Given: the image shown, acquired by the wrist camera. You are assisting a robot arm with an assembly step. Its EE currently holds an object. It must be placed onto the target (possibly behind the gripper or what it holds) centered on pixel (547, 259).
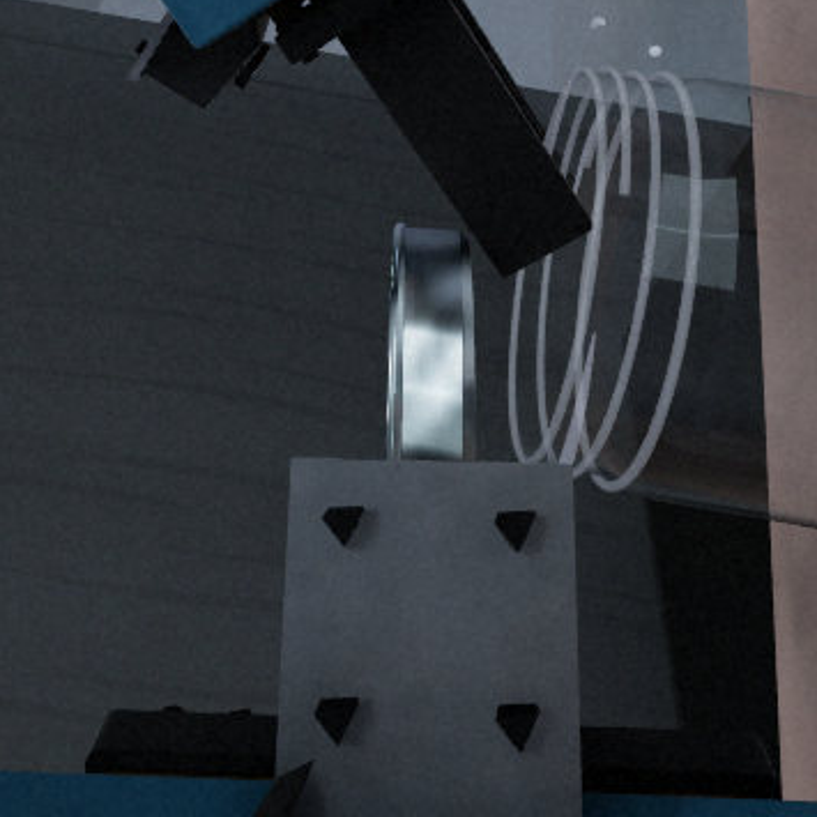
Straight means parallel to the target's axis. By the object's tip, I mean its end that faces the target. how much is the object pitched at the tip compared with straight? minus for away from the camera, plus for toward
+4°
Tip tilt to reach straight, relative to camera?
4° away from the camera.
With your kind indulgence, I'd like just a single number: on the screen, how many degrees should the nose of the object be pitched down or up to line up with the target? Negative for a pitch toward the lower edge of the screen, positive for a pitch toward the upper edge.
-9°
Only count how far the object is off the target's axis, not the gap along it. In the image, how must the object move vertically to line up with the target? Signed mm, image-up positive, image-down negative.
+35.6 mm
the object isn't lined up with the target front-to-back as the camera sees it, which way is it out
back, away from the camera
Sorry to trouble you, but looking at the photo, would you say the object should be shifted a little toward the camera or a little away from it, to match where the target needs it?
toward
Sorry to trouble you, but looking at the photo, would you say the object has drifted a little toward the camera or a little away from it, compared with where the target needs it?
away
